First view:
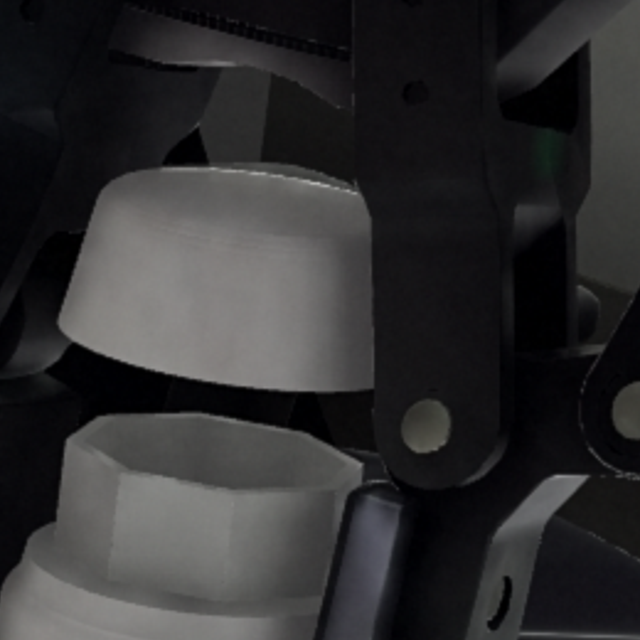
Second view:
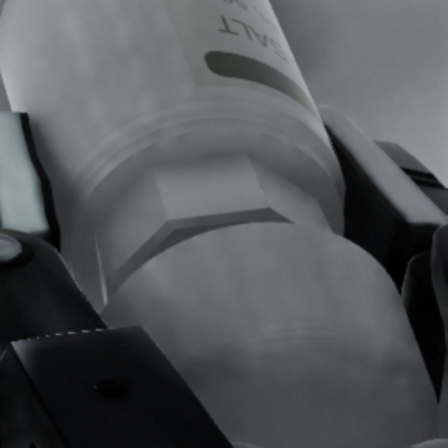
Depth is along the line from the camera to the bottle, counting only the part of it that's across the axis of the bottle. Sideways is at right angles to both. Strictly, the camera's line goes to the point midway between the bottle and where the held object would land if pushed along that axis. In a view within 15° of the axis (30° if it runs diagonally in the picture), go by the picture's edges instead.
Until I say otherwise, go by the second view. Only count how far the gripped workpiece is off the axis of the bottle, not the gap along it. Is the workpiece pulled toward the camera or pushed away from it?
pulled
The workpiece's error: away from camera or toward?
Toward the camera.
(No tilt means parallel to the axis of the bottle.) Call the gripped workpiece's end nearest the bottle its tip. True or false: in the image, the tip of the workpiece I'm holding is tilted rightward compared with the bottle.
False
